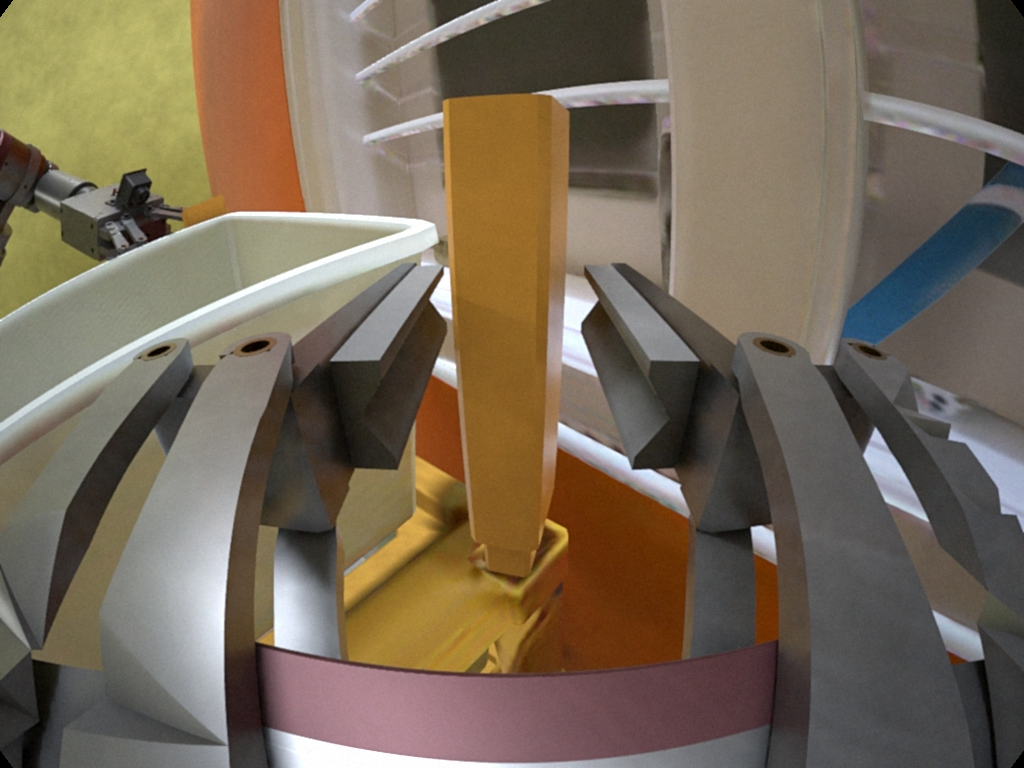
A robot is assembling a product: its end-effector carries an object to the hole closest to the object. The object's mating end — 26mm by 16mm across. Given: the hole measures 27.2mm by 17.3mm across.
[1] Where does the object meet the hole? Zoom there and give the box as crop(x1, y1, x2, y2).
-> crop(340, 320, 680, 660)
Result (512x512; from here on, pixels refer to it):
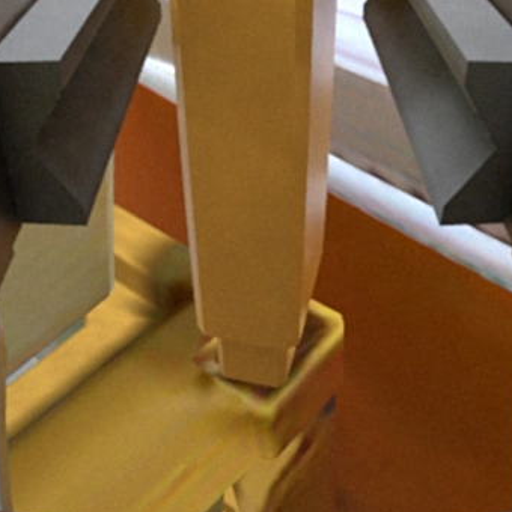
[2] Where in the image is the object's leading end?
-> (263, 341)
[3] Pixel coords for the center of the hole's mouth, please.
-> (267, 340)
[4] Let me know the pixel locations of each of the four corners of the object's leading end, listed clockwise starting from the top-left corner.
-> (245, 299), (305, 309), (284, 388), (217, 375)
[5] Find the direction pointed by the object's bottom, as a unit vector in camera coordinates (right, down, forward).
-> [0.01, 0.87, 0.49]
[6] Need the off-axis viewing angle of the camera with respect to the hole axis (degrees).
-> 38
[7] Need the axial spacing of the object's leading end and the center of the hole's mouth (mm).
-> 6
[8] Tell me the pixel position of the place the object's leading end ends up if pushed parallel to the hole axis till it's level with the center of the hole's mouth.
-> (265, 356)
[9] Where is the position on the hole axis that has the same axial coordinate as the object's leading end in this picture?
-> (265, 325)
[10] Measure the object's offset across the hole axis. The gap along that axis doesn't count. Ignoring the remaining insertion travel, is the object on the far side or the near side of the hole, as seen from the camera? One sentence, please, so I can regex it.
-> It is on the near side.
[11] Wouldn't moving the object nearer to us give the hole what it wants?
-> No
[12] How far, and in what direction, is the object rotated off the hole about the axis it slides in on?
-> 26 degrees counterclockwise
